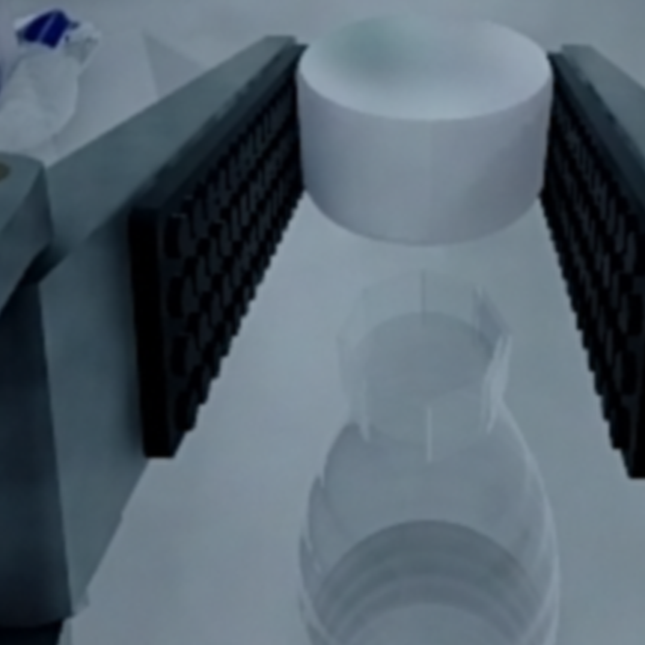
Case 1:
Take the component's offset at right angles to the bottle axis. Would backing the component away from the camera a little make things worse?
Yes
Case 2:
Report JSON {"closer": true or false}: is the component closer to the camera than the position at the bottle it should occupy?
{"closer": false}
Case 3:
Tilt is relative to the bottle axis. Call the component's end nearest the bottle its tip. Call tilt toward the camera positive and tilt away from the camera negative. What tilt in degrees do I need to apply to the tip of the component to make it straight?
-11°
